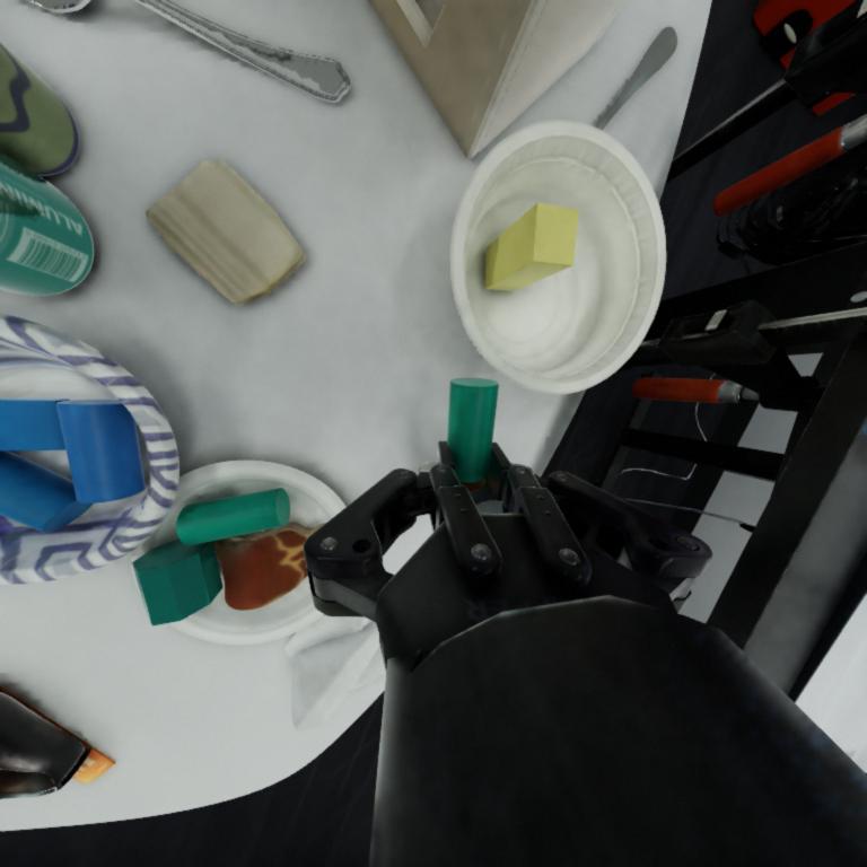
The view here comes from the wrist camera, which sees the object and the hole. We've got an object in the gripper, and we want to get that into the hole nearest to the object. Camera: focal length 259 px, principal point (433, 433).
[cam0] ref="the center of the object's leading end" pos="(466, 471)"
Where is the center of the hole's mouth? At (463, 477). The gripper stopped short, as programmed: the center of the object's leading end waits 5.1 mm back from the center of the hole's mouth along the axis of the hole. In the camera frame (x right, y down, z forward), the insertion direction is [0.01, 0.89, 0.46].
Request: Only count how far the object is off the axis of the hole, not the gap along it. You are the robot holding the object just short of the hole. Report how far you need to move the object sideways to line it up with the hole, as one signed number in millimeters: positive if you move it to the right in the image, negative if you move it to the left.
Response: -2.0 mm

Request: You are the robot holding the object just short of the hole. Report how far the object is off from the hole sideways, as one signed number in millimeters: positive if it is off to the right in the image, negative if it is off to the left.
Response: +2.0 mm

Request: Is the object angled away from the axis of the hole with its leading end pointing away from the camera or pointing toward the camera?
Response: toward

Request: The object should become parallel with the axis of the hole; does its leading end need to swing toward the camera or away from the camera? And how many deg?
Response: 6° away

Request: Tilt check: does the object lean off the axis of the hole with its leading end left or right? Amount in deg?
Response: 1° left
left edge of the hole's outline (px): (442, 475)
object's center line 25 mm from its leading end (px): (469, 436)
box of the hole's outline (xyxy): [442, 465, 485, 491]
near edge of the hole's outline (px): (462, 491)
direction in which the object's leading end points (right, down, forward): [-0.02, 0.93, 0.37]
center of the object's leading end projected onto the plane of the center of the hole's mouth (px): (466, 477)
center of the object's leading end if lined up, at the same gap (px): (463, 471)
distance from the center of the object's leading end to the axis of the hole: 2.0 mm
